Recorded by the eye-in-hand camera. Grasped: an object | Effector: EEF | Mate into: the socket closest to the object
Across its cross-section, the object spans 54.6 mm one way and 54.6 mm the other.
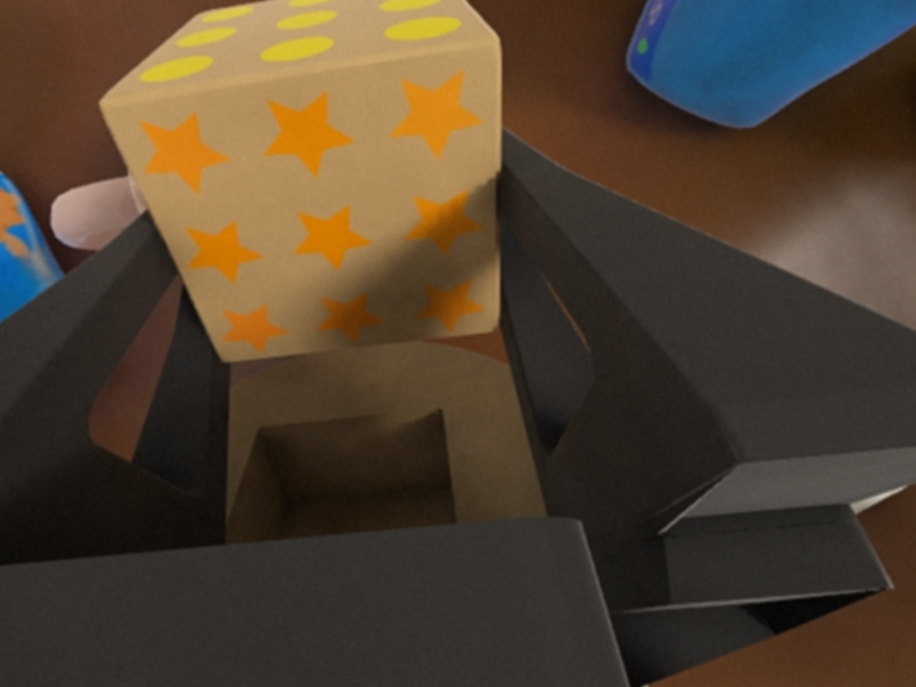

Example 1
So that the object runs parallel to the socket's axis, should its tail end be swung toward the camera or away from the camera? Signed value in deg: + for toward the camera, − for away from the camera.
-13
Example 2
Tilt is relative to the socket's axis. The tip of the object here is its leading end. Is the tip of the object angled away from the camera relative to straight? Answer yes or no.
yes
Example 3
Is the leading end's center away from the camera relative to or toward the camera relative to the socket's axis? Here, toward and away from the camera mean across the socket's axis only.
away
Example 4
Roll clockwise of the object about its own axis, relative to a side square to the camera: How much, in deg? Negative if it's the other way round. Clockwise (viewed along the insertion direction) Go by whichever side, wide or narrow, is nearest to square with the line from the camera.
7
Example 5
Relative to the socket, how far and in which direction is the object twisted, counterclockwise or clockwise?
It's twisted 2° counterclockwise.
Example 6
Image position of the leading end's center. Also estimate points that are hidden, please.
(356, 262)
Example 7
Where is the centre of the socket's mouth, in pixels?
(338, 500)
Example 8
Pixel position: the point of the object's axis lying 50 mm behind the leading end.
(312, 46)
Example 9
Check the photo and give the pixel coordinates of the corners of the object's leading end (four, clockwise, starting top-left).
(262, 214), (453, 187), (500, 334), (220, 366)
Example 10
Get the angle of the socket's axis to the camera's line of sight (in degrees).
41°
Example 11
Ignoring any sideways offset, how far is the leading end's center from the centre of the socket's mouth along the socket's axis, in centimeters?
5.4 cm
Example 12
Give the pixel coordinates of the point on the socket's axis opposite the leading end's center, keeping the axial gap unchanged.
(282, 313)
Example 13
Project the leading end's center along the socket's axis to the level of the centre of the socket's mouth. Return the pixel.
(395, 435)
